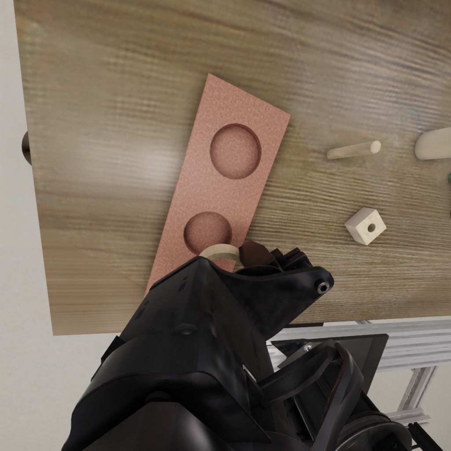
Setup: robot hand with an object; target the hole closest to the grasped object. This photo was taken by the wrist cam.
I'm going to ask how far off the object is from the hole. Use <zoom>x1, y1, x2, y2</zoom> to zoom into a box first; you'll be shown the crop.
<zoom>150, 180, 290, 320</zoom>
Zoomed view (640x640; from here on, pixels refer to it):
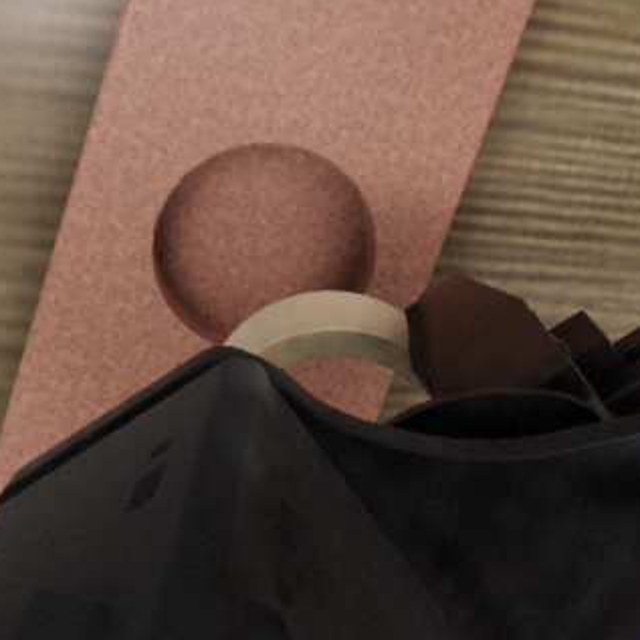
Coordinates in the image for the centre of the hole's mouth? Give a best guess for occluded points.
[267, 251]
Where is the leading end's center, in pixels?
[327, 399]
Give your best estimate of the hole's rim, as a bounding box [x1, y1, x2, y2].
[152, 142, 376, 354]
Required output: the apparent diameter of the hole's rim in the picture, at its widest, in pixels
225 px
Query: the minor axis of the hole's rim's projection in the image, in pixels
210 px
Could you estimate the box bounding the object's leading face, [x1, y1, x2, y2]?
[206, 289, 447, 501]
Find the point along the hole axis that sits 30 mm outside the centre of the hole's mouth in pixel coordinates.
[283, 305]
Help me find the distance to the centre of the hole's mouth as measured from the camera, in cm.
17.0 cm
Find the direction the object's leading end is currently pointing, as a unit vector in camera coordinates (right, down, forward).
[-0.07, -0.29, 0.95]
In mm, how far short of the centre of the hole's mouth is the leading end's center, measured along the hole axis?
33.4 mm
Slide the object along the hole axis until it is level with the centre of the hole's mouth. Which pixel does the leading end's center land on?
[301, 324]
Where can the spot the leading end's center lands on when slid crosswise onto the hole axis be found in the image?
[286, 312]
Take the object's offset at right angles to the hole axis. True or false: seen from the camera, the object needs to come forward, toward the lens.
True
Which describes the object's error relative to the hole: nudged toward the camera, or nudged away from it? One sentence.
It's nudged away from the camera.
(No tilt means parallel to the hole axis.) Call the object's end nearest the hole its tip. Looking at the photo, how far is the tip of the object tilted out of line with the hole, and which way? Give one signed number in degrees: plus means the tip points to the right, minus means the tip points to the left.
7°
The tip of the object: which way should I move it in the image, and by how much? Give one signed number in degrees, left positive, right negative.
7°
